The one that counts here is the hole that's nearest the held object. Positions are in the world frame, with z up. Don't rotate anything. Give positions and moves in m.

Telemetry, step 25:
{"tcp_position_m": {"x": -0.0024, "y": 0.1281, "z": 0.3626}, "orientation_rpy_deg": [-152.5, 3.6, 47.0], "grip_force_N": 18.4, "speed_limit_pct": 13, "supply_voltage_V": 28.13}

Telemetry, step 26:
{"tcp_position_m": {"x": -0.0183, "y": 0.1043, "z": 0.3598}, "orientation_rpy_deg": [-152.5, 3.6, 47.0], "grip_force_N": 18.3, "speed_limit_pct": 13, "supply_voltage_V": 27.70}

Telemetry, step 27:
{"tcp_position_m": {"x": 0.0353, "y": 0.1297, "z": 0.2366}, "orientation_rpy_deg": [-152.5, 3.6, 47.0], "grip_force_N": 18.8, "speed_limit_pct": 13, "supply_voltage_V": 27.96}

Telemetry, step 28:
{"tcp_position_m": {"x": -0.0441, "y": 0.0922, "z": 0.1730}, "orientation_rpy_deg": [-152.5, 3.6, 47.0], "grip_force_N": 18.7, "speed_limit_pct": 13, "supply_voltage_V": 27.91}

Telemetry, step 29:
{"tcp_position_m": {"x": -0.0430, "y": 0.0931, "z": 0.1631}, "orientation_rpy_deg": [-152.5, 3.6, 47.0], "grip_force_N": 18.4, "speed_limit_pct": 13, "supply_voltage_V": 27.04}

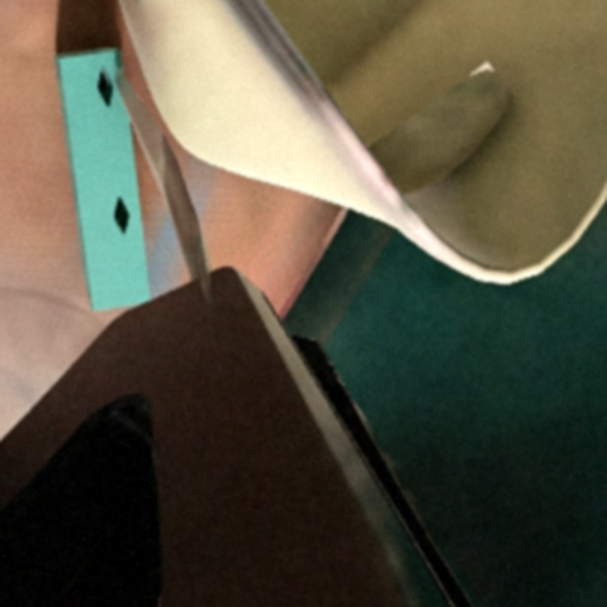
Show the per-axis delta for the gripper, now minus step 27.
{"x": -0.0783, "y": -0.0366, "z": -0.0735}

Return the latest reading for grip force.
18.4 N

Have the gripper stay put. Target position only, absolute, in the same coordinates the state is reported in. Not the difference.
{"x": -0.0430, "y": 0.0931, "z": 0.1631}
